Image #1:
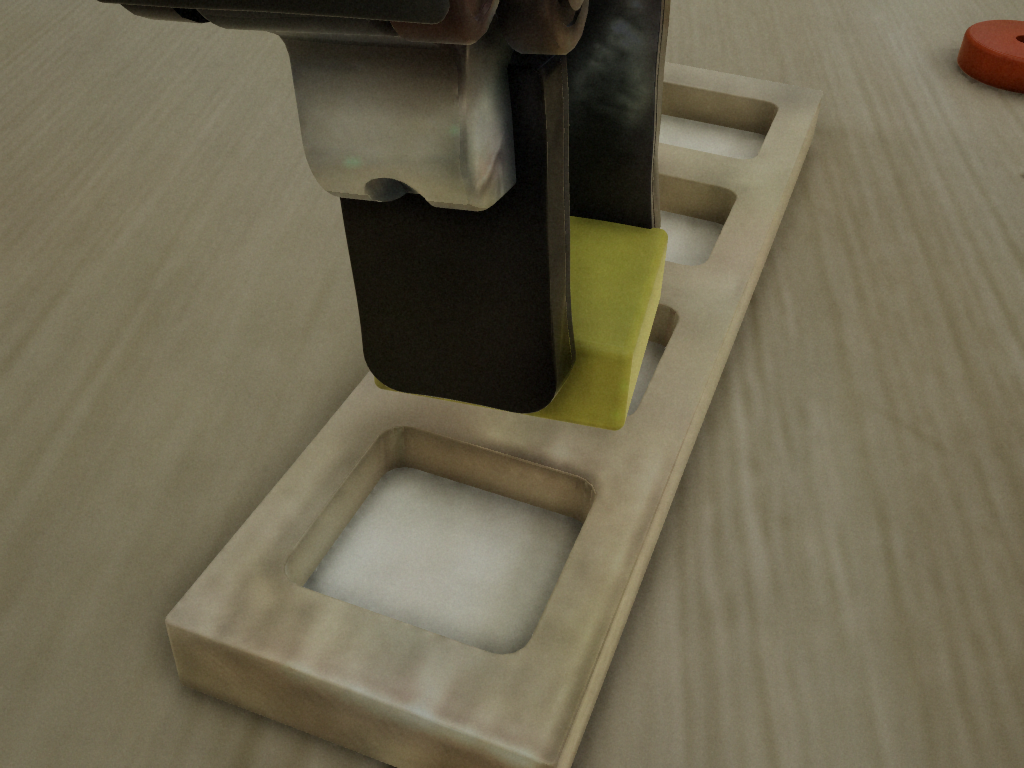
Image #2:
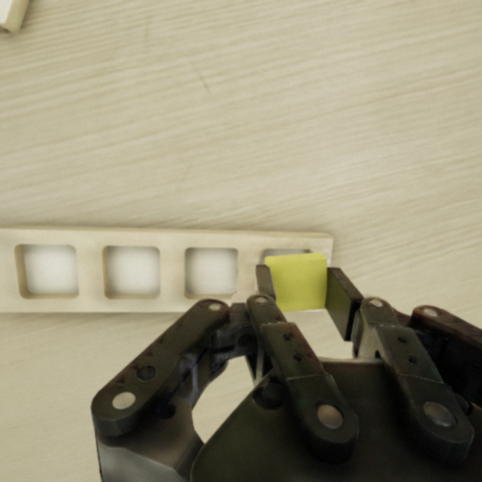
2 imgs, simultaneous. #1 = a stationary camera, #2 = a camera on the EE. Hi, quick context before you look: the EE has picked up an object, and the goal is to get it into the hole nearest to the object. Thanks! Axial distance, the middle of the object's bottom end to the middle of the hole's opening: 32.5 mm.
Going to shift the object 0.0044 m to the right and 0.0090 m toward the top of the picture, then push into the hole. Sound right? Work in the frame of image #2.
Not yet. That move goes the wrong way. Swing the object's tail end 4° to the right, pivoting on its leading end. Twist it 7° clockwise, as seen from its tail end. Shift the object 0.0044 m to the right and 0.0090 m toward the bottom of the picture. Then guide it straight in.

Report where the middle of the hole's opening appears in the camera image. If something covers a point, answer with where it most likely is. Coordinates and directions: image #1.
(447, 526)

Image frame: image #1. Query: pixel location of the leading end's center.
(526, 342)

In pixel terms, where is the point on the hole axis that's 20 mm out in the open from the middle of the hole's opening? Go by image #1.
(447, 422)

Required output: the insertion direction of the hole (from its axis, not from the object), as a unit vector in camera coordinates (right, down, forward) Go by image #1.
[-0.04, 0.78, 0.63]

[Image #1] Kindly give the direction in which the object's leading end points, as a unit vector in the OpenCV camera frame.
[-0.04, 0.83, 0.56]

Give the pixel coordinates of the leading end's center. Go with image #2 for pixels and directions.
(293, 278)

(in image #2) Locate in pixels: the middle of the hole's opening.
(286, 274)

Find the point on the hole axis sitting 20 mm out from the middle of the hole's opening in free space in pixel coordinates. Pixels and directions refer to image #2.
(294, 285)

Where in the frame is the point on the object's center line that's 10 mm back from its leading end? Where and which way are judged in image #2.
(297, 285)

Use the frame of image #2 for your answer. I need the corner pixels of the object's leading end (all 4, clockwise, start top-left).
(264, 256), (321, 251), (321, 300), (267, 304)

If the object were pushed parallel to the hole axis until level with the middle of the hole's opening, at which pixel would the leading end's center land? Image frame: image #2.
(280, 262)

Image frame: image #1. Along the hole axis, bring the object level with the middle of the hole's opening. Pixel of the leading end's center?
(516, 522)

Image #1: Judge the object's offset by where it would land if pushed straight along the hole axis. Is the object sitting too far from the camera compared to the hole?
Yes

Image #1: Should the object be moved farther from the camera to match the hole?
No
